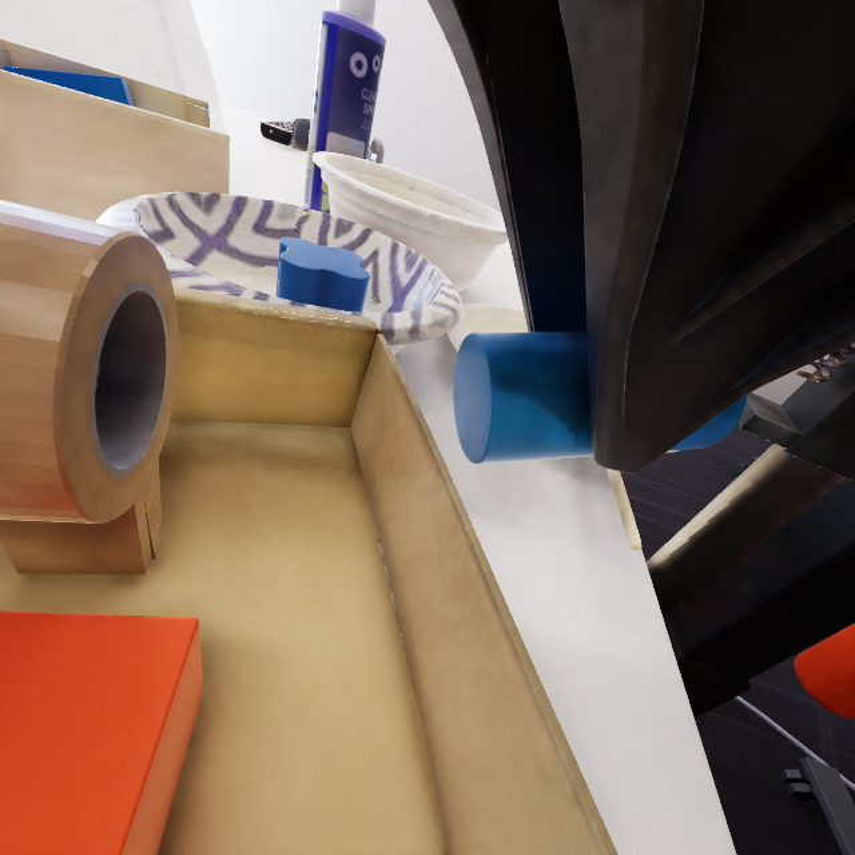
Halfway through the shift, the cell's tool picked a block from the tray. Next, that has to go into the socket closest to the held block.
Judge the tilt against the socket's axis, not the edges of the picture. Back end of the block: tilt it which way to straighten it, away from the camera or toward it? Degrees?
Away from the camera, 6.6°
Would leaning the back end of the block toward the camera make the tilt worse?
Yes
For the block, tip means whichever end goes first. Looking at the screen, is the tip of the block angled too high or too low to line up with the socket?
Too low
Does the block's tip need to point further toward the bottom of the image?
No
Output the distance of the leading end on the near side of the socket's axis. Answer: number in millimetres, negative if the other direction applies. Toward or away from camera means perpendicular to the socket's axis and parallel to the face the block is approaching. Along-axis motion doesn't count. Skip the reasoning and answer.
-1.7
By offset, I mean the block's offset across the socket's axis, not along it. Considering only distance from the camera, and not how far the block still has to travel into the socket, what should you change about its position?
Move it closer to the camera
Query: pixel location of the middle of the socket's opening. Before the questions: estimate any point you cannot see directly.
[137, 381]
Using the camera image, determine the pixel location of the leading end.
[469, 399]
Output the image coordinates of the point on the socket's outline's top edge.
[147, 293]
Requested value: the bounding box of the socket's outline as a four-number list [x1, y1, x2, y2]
[95, 291, 166, 469]
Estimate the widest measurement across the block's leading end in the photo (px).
132 px
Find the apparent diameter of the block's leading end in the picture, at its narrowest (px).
40 px
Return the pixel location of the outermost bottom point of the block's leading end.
[471, 463]
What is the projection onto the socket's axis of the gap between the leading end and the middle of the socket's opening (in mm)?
63.0 mm
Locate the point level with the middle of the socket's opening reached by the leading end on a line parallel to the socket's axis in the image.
[145, 347]
